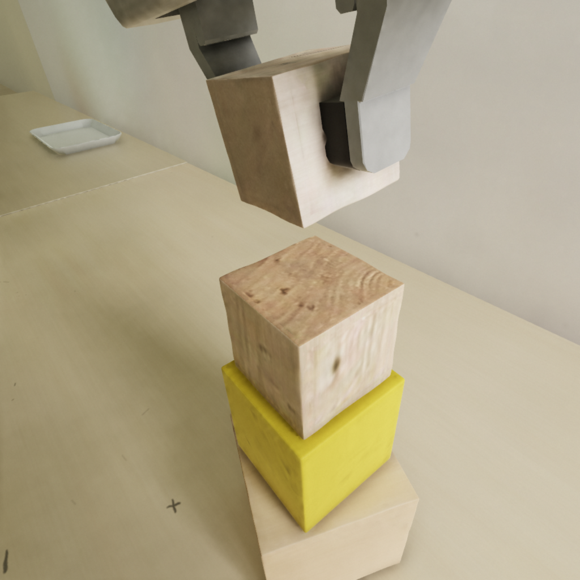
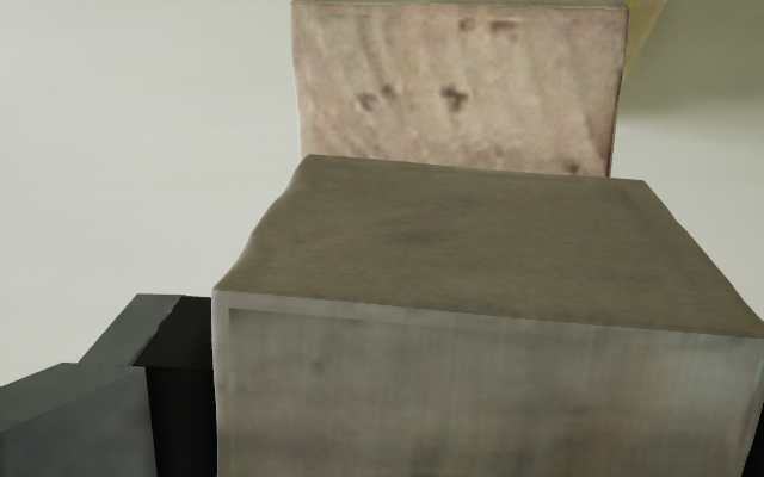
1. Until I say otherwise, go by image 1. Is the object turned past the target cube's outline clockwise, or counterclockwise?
clockwise
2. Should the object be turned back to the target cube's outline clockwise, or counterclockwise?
counterclockwise
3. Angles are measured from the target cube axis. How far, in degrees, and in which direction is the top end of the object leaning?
9° to the left
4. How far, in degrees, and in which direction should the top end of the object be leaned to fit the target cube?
9° to the right
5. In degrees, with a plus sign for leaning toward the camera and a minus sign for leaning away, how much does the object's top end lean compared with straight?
-2°
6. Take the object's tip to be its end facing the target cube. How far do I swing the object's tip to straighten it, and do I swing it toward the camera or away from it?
2°, away from the camera
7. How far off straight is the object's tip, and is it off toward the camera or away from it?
2°, toward the camera
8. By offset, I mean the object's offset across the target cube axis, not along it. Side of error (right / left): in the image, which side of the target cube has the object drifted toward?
Right
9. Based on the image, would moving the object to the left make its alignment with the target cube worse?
No
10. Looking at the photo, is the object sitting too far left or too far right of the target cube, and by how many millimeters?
Too far right, 3.2 mm
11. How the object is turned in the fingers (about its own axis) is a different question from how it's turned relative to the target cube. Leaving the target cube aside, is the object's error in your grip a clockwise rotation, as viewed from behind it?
Yes
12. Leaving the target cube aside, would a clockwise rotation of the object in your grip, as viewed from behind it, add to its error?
Yes
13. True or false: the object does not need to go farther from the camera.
True
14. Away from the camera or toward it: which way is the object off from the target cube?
away
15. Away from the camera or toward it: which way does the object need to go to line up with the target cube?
toward
